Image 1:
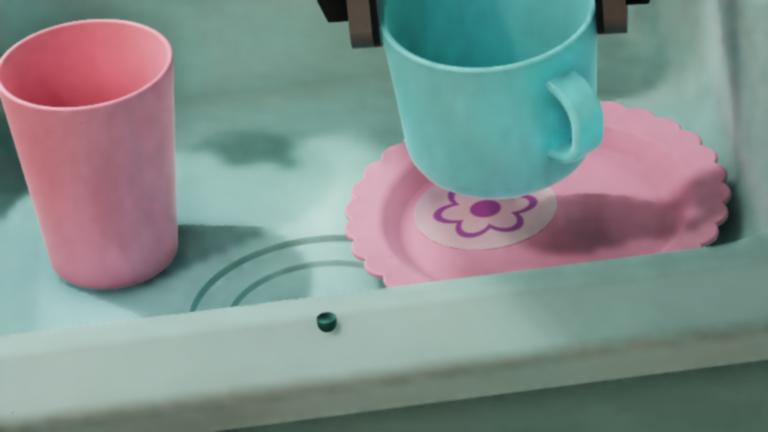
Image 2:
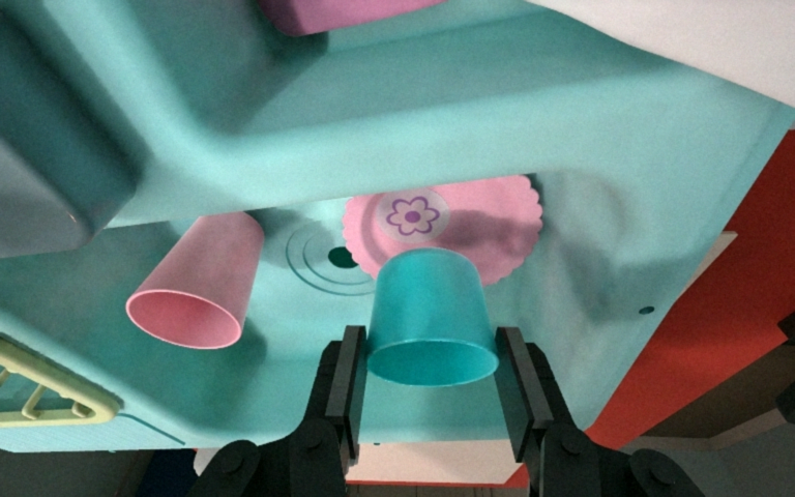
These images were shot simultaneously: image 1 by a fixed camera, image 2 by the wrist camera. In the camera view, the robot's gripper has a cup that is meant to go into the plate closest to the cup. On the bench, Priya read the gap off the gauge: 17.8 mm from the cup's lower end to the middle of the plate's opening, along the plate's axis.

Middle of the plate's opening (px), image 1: [528, 203]
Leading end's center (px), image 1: [502, 150]
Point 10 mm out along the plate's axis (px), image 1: [525, 167]
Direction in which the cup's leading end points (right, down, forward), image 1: [0.11, 0.76, 0.64]
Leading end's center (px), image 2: [427, 271]
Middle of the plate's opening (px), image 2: [435, 236]
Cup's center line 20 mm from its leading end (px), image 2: [428, 313]
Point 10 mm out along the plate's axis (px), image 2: [437, 252]
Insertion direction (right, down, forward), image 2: [0.02, -0.71, 0.70]
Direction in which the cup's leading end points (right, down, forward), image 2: [0.02, -0.79, 0.61]
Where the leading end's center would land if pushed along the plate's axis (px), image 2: [425, 243]
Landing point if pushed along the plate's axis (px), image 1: [508, 214]
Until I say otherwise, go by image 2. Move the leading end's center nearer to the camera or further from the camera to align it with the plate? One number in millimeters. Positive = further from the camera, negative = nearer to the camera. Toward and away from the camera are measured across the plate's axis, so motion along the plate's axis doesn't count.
-4
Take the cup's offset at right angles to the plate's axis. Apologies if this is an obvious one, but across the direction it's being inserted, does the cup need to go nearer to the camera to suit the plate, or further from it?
nearer
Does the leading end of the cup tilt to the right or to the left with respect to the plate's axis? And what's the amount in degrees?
1° right
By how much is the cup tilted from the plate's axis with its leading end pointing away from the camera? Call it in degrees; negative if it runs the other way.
-6
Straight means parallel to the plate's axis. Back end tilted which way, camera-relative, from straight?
Away from the camera.
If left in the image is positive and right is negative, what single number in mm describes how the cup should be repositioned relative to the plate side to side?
-5 mm
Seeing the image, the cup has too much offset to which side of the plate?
The left
